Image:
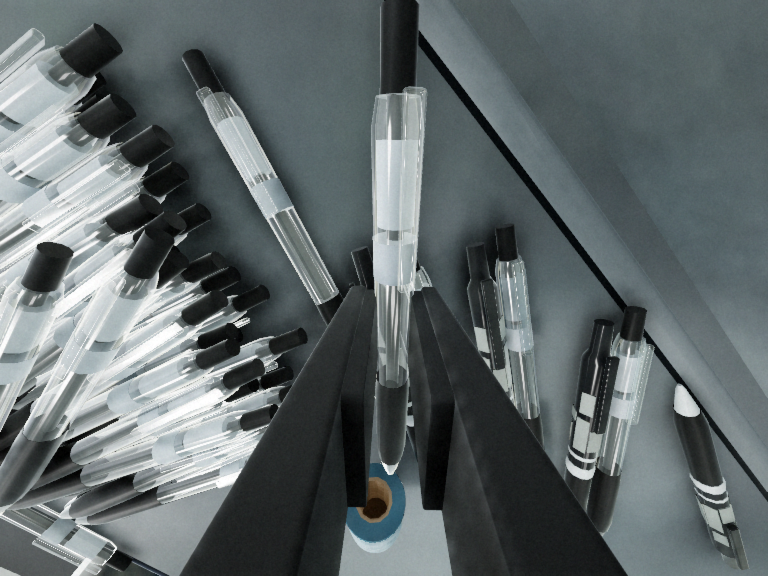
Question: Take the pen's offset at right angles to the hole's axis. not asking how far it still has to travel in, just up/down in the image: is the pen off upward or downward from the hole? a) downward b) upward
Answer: b

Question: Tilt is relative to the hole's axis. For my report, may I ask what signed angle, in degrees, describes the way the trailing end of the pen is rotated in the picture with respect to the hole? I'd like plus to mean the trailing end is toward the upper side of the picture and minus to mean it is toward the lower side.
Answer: +11°

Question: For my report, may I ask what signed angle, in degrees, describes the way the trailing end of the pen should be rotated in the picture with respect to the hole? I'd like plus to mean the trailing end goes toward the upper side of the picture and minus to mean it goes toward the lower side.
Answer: -11°

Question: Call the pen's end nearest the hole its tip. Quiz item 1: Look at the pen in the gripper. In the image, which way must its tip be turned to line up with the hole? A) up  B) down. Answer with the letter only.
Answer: A

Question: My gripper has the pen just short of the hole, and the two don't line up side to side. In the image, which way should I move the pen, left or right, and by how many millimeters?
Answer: Left, 6.6 mm

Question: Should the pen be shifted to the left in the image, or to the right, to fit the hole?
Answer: It should be shifted to the left.
